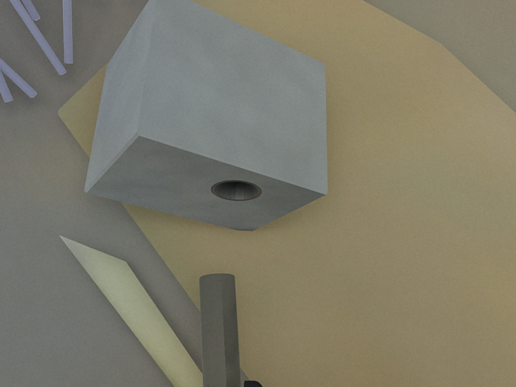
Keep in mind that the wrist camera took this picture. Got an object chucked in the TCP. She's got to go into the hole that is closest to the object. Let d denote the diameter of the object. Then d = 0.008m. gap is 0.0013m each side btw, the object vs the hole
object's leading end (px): [216, 276]
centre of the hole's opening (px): [236, 191]
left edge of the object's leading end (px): [198, 277]
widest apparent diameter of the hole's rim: 44 px
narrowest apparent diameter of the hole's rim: 18 px
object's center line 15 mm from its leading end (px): [220, 345]
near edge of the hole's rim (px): [237, 181]
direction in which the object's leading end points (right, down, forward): [-0.07, -0.95, 0.32]
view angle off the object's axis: 80.1°
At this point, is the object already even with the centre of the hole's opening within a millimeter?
no
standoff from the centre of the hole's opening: 21.0 mm
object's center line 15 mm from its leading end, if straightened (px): [212, 345]
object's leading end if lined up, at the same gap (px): [231, 276]
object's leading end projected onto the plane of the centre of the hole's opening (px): [222, 190]
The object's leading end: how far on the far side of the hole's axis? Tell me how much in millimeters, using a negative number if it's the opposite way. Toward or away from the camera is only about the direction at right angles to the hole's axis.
0.4
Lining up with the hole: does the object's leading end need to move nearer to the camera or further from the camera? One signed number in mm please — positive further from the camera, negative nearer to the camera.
-0.4
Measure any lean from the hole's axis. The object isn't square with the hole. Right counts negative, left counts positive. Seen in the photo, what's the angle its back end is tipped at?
-6.5°
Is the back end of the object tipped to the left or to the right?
right
